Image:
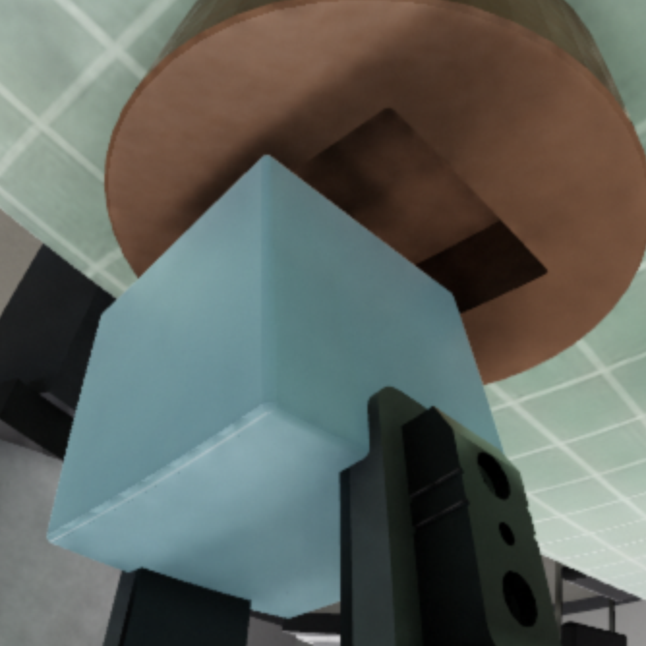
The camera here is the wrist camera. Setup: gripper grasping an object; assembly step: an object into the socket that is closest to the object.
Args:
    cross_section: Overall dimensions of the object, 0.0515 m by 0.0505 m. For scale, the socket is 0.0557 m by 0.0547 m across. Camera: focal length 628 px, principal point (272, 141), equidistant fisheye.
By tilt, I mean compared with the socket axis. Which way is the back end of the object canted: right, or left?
It's canted right.
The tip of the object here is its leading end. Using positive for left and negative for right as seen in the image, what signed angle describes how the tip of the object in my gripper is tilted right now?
11°
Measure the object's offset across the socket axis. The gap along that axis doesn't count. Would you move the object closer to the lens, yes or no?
Yes
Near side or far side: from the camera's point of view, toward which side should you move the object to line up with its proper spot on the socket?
Near side
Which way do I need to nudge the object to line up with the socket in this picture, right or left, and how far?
Right, 17.5 mm
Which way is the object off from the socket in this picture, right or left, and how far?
Left, 17.5 mm
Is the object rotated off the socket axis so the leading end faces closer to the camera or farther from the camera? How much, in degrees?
10° farther
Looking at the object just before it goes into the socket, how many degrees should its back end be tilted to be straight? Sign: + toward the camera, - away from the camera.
-10°
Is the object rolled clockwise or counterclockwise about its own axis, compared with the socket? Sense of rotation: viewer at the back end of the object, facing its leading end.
counterclockwise
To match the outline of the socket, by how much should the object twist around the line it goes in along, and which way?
Clockwise, 2°.
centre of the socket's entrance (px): (371, 257)
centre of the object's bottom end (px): (275, 308)
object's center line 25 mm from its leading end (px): (278, 408)
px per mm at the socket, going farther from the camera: 3.2
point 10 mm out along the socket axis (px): (367, 294)
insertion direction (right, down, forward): [0.19, -0.60, 0.77]
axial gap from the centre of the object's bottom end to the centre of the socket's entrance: 16.1 mm
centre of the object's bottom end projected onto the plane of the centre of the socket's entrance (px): (290, 249)
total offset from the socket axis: 17.6 mm
